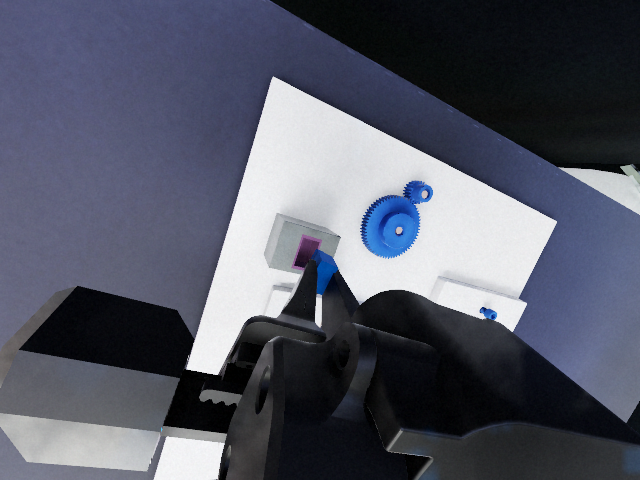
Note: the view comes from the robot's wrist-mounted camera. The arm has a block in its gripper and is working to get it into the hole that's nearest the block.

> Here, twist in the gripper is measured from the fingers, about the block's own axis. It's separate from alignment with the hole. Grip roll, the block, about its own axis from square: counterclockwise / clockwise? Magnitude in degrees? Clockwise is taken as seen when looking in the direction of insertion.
Clockwise, 6°

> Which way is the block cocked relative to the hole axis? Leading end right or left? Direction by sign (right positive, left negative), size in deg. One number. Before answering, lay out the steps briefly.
Leading end at (315, 260)
20 mm back along its center line: (320, 273)
If it were straight, that would be at (325, 271)
The difference has a component of 4.8 px left
At about 1.51 px/mm, that's 4.8 / 1.51 = 3.2 mm
Its rear end leans asin(3.2 / 20) = 9° that way, so its leading end points right
Answer: 9

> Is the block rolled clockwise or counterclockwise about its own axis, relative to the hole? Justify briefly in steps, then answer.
Across its leading end, its midline runs from (309, 270) to (321, 250)
Matched to the hole, that would run from (311, 270) to (319, 250)
So it's rolled about 8° clockwise
Answer: Clockwise

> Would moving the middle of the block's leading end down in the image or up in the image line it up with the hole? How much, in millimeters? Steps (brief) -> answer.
Leading end at (315, 260), hole at (307, 253)
Gap along the axis ≈ 20.6 mm
Pushed straight in, it lands at (307, 251)
Its miss has a component of 2.3 px up in the image
Scale that way ≈ 1.22 px/mm
Offset = 2.3 / 1.22 = 1.9 mm
Answer: Down, 1.9 mm
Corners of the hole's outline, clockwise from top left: (303, 237), (320, 242), (310, 269), (293, 265)
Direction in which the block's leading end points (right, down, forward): [-0.16, -0.35, 0.92]
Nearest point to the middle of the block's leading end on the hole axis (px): (315, 263)
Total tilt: 10°
